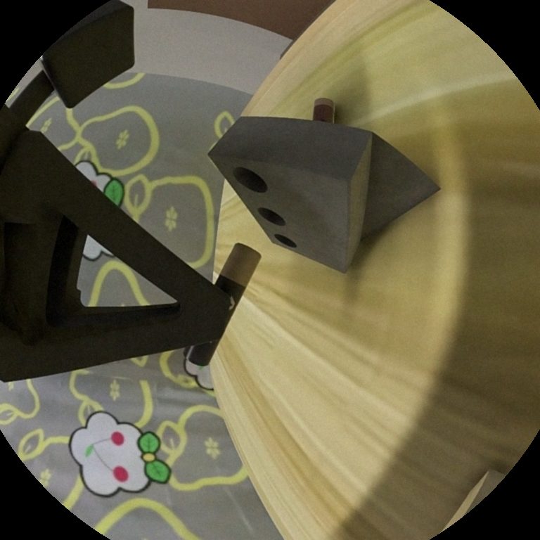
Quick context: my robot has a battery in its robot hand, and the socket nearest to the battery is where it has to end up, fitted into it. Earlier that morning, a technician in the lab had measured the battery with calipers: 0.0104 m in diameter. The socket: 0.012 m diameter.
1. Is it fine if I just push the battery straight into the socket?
No. Tilt the battery's back end 2° to the left, pivoting on its leading end. Shift the battery 0.0011 m to the right and 0.0030 m further from the camera. Then guide it straight in.

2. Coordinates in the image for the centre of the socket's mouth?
(271,216)

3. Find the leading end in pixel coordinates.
(249,249)

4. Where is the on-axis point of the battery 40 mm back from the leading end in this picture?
(199,350)

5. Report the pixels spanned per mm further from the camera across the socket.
0.9

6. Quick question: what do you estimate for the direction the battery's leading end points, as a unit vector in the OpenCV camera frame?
[0.44, -0.89, 0.12]

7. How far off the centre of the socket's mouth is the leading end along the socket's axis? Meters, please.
0.0153 m

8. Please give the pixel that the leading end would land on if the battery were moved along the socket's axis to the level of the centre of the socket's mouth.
(270,213)

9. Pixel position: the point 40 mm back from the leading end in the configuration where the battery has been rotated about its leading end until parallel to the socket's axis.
(194,348)
